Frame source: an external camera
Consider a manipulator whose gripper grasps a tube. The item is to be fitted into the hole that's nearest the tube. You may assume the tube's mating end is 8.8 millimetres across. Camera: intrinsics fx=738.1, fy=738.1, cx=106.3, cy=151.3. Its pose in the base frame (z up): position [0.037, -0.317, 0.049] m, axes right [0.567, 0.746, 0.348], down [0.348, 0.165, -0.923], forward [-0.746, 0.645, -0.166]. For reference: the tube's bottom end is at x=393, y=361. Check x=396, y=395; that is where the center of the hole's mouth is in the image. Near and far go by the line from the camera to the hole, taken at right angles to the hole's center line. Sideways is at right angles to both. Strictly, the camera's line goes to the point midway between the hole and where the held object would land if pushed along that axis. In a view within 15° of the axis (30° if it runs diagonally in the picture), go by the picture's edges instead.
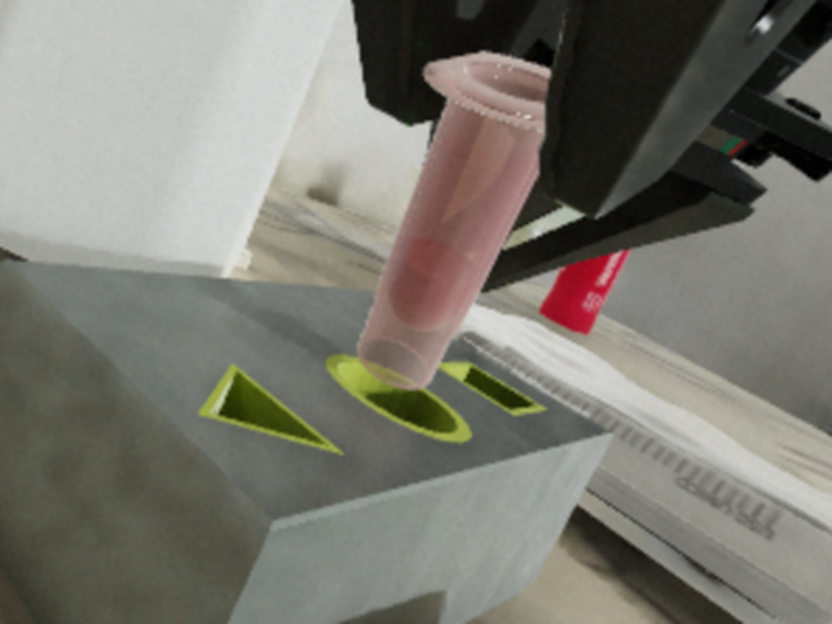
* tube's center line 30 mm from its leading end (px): x=505, y=108
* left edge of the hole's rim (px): x=339, y=364
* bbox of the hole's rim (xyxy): [338, 361, 457, 433]
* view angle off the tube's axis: 53 deg
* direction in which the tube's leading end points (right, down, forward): [-0.14, 0.87, 0.47]
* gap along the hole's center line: 0.003 m
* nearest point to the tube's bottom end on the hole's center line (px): x=407, y=371
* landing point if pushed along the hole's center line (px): x=382, y=384
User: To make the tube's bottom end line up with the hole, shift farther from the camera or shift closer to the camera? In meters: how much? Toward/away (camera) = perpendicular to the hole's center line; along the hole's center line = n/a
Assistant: closer, 0.001 m
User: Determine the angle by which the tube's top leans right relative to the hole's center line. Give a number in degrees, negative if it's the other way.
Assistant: -1
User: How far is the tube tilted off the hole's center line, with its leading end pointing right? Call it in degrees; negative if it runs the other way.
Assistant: +1
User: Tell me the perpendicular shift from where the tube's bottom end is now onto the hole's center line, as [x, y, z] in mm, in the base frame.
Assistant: [1.9, -0.3, 0.0]
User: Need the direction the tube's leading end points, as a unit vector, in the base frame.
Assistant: [-0.13, 0.34, -0.93]
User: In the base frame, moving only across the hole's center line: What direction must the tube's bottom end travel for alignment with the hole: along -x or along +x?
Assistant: +x
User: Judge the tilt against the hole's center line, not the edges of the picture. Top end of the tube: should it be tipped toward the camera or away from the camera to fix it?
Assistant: away
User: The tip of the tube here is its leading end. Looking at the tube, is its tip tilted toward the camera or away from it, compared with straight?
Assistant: away
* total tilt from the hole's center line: 22 deg
